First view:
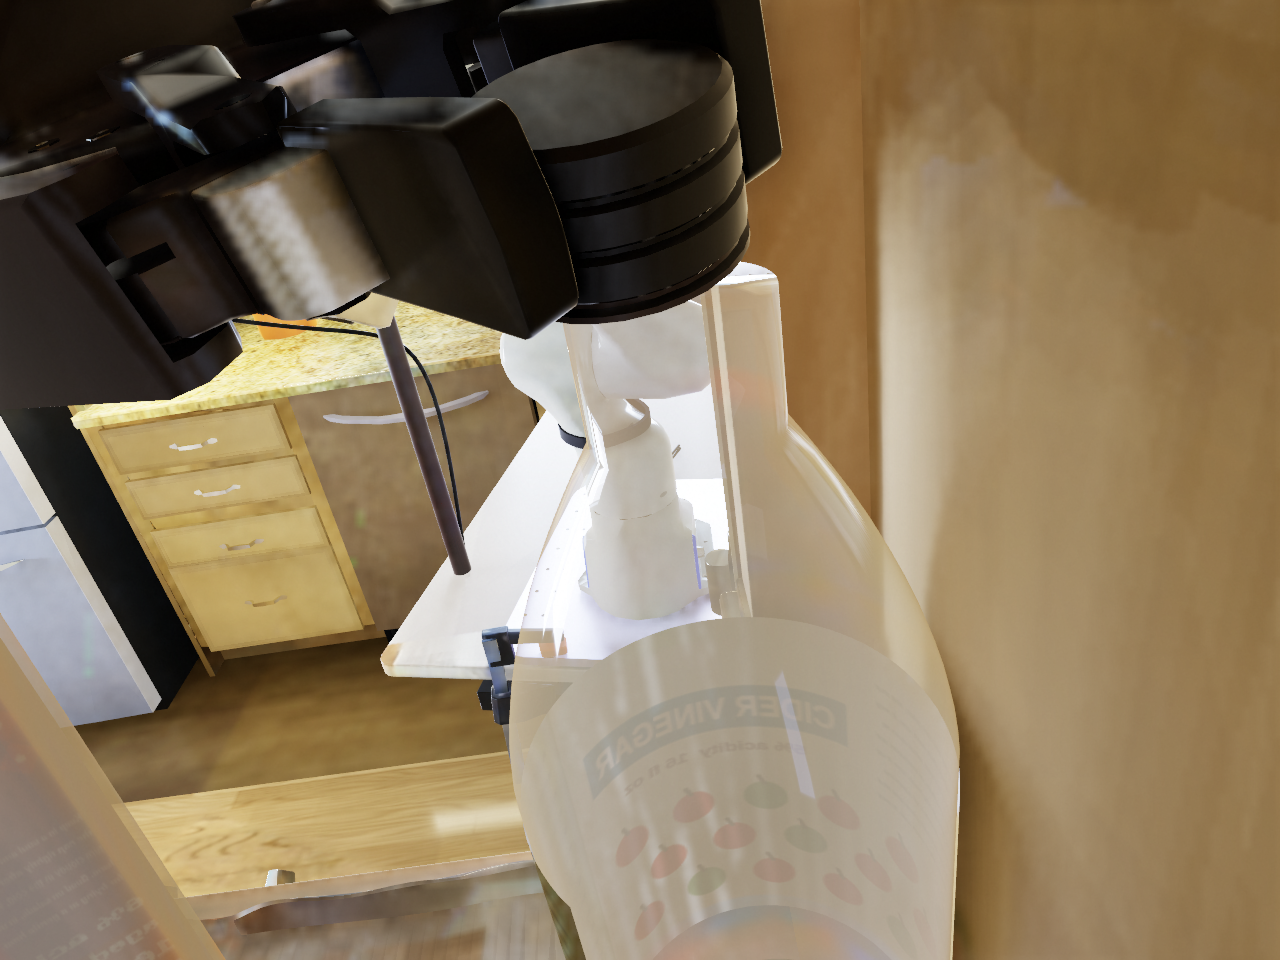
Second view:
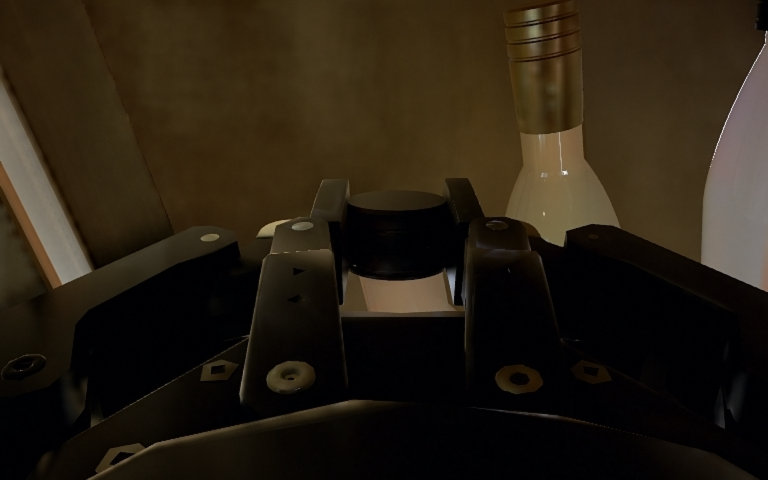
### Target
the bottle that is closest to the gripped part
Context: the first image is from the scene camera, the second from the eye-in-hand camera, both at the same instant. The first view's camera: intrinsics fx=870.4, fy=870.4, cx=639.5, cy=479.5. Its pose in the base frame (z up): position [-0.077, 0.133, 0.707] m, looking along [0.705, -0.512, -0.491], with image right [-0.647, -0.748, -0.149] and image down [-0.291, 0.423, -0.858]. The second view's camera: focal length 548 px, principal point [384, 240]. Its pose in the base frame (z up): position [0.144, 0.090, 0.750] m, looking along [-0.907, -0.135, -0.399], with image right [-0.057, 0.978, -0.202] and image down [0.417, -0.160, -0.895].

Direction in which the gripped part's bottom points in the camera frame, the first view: [0.18, 0.71, 0.68]
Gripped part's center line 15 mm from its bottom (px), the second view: [396, 213]
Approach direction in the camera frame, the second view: [0.20, 0.89, 0.40]
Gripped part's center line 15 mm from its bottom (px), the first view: [595, 126]
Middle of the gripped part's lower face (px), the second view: [396, 263]
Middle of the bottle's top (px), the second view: [399, 265]
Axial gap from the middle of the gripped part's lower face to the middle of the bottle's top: 4.2 mm
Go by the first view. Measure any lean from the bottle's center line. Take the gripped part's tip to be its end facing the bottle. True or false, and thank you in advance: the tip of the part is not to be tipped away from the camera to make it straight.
True
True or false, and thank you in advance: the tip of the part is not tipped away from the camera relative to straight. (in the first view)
False
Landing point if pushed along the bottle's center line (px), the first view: [629, 286]
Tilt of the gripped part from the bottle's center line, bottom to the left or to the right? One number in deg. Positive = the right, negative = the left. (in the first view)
3
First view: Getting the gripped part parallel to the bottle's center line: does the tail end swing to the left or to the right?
Right
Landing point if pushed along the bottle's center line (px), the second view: [399, 276]
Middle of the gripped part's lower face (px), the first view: [623, 252]
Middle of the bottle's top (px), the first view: [668, 294]
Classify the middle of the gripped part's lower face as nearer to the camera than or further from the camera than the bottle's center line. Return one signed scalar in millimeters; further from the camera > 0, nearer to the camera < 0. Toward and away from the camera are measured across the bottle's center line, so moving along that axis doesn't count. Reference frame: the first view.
5.1
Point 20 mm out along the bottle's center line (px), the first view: [642, 107]
